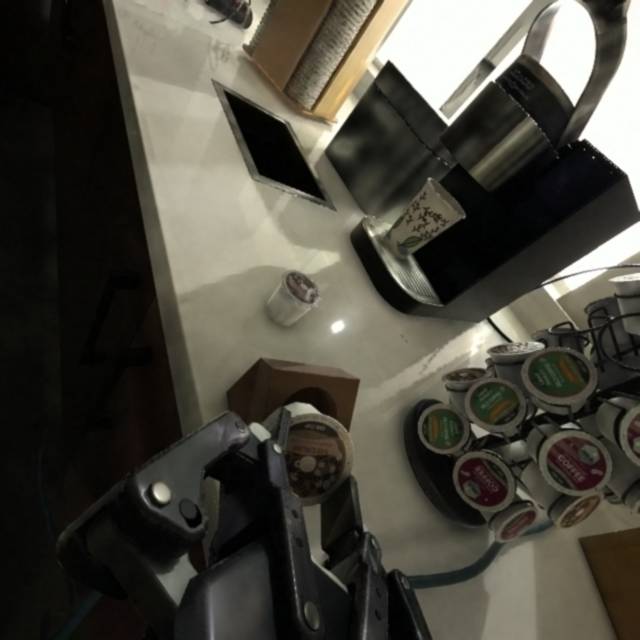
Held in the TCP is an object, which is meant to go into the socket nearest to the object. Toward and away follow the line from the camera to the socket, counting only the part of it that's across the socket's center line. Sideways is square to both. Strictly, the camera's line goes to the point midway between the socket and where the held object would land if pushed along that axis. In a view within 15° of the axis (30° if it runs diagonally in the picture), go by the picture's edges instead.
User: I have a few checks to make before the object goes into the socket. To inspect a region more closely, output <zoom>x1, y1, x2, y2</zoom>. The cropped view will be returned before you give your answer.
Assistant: <zoom>210, 370, 360, 520</zoom>
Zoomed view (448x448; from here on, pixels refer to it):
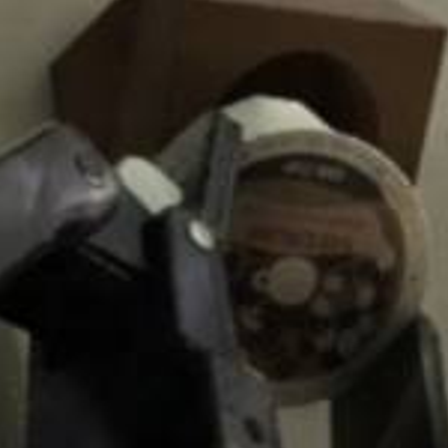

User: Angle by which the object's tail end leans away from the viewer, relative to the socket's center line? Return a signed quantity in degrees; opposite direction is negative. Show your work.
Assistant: Leading end at (260,177)
30 mm back along its center line: (281,234)
If it were straight, that would be at (312,240)
The difference has a component of 24.1 px toward the viewer
At about 4.4 px/mm, that's 24.1 / 4.4 = 5.5 mm
Its tail end leans asin(5.5 / 30) = 11° that way, so its leading end points away from the viewer
Answer: -11

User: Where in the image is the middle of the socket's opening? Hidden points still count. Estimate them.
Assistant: (294,143)

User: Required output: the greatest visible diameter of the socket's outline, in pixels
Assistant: 196

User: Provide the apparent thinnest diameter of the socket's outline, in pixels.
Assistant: 165

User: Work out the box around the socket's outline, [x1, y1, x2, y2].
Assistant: [202, 50, 379, 235]

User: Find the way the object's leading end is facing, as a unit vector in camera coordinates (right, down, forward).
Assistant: [-0.20, -0.05, 0.98]

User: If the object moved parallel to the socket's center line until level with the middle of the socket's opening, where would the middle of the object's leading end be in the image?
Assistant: (253,169)
